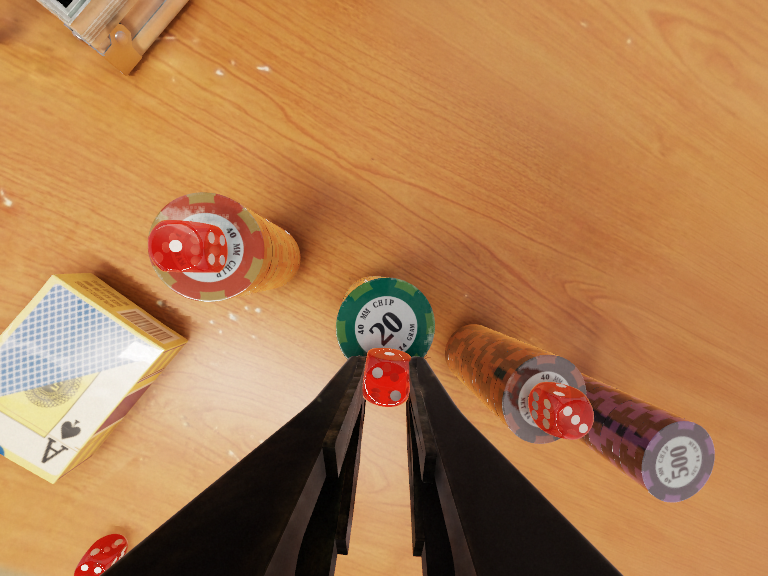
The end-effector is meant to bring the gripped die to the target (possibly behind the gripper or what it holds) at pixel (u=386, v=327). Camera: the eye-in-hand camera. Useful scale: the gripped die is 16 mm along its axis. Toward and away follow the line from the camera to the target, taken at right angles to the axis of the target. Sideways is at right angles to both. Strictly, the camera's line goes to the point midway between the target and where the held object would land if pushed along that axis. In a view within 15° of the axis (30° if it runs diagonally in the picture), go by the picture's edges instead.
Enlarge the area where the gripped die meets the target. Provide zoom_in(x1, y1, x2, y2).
zoom_in(250, 230, 510, 490)
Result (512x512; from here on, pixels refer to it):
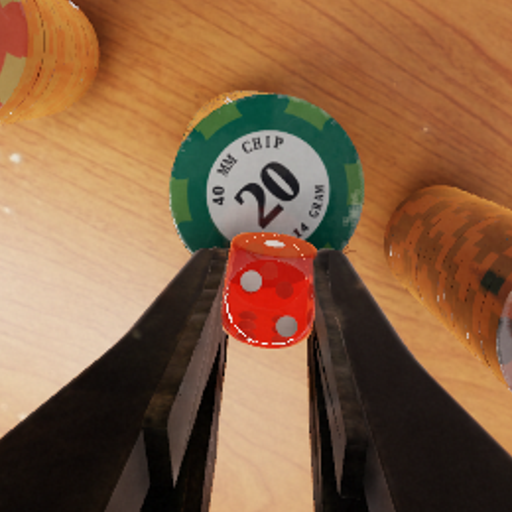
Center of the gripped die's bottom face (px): (269, 270)
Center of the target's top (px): (268, 192)
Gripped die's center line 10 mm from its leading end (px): (269, 290)
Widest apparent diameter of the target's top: 198 px
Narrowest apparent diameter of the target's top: 191 px
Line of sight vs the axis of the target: 14°
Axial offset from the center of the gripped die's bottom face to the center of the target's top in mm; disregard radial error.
Unclear when looking along the axis: about 0 to 5 mm. A look from the side would help.
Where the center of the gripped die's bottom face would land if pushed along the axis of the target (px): (267, 266)
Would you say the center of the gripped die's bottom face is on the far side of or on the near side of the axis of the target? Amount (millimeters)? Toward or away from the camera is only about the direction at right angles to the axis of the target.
14.0 mm to the far side
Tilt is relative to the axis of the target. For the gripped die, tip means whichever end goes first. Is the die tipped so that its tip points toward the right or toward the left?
Its tip points toward the right.
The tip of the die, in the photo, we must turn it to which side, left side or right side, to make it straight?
left
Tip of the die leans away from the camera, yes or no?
Yes
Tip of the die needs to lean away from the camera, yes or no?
No
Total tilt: 8°
